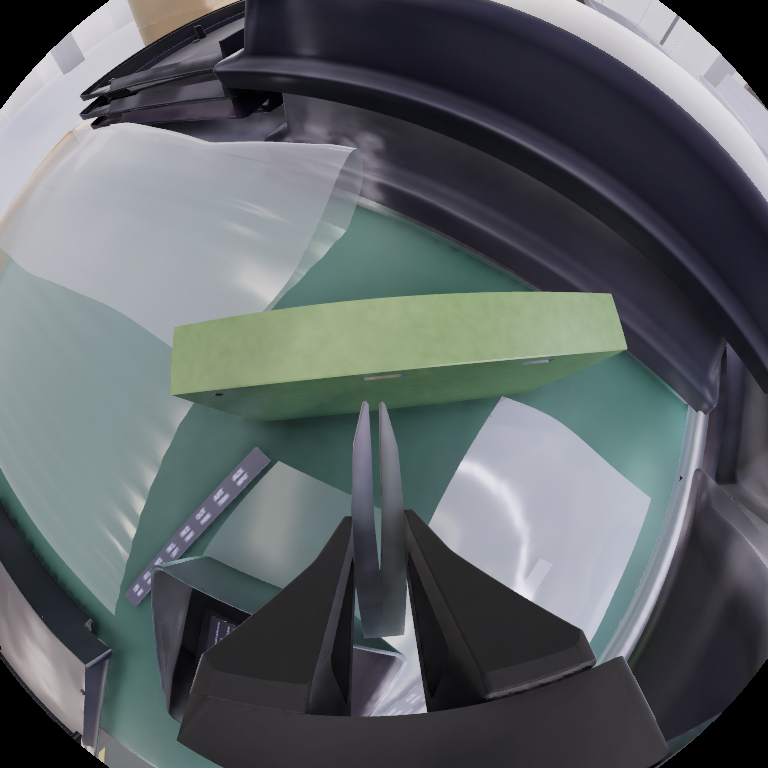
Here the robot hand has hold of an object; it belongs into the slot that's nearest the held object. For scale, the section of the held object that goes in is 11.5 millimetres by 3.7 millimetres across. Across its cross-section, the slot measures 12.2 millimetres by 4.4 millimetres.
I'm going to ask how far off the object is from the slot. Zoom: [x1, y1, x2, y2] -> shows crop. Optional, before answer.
[220, 350, 450, 580]
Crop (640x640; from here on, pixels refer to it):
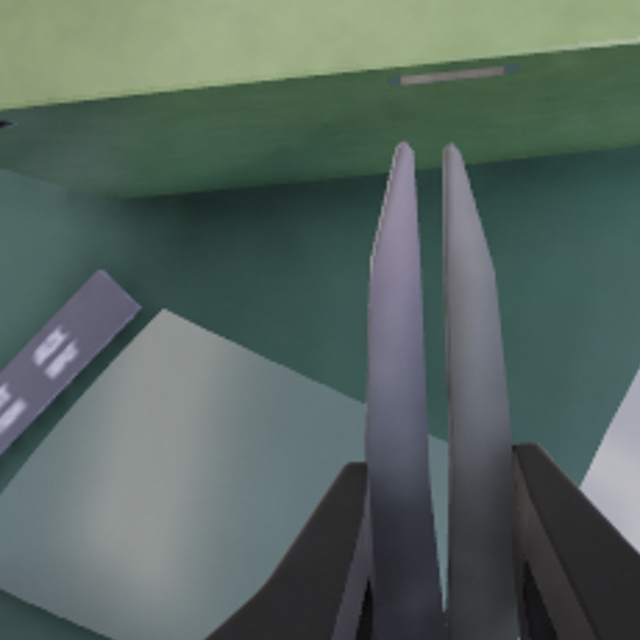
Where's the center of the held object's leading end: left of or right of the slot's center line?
Left
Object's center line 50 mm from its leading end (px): (441, 526)
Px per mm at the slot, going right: 8.7
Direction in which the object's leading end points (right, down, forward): [-0.03, -1.00, -0.08]
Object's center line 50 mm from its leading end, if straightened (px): (477, 571)
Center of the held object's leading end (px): (426, 139)
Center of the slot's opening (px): (454, 75)
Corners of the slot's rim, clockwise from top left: (400, 76), (508, 65), (504, 74), (401, 85)
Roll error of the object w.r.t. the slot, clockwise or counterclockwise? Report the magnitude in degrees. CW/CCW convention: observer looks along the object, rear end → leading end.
Clockwise, 6°
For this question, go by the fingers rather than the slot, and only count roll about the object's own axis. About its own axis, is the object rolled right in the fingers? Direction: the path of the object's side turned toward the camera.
Yes
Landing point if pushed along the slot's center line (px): (420, 79)
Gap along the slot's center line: 7 mm
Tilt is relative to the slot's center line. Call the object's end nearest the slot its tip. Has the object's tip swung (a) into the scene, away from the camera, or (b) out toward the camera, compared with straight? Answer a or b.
b
